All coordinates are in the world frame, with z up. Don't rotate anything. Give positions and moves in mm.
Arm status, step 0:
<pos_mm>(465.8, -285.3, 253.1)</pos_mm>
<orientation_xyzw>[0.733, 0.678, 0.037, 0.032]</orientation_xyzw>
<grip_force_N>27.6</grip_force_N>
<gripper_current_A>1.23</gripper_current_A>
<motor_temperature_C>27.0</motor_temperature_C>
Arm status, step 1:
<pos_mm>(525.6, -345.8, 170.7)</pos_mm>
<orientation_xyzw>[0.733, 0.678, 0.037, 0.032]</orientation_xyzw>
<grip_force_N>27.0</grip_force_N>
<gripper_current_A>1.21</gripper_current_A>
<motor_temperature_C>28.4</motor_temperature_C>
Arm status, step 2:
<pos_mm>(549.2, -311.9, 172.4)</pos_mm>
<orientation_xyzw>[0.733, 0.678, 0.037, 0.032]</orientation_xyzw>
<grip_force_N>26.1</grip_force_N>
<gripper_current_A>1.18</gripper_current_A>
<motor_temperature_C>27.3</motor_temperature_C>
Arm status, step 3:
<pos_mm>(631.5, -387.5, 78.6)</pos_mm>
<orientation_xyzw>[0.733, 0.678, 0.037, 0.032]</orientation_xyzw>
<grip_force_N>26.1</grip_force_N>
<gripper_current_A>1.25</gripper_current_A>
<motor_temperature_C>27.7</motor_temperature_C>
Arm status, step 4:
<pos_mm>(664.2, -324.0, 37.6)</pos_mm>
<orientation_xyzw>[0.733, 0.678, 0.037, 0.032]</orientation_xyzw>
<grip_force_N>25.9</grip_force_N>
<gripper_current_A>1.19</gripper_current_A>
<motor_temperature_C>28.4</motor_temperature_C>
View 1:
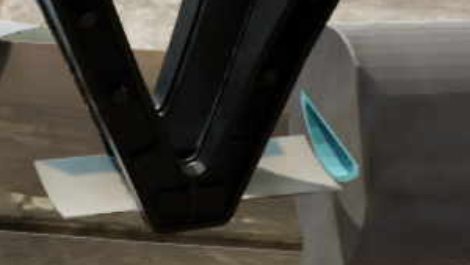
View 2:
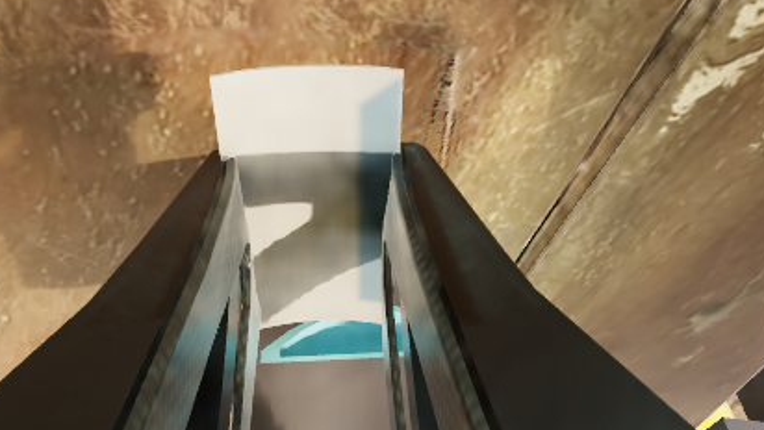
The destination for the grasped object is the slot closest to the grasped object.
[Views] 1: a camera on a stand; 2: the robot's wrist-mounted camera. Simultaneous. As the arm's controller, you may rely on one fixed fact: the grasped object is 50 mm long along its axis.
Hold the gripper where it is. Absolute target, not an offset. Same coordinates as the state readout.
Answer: (664.2, -324.0, 37.6)
